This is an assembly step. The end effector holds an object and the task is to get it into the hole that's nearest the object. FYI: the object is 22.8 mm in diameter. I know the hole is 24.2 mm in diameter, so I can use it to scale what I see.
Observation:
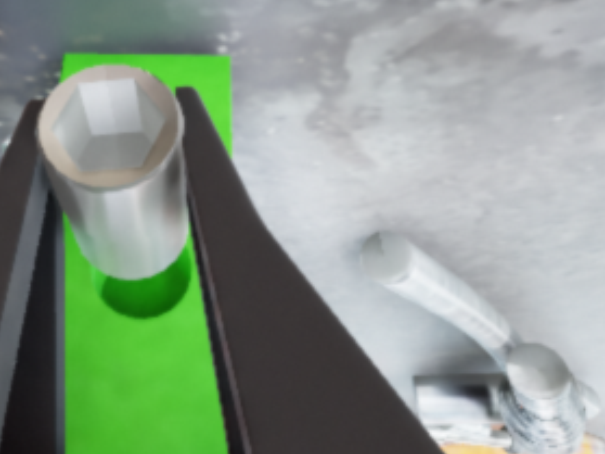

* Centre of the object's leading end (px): (131, 223)
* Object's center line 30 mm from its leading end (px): (113, 147)
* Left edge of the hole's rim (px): (90, 275)
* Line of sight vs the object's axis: 24°
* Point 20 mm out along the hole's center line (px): (134, 232)
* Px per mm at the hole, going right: 4.2
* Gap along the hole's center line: 40.4 mm
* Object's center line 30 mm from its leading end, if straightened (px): (116, 146)
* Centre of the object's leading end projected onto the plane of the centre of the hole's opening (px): (144, 296)
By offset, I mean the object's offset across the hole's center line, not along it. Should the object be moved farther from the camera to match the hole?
Yes
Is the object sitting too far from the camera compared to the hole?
No
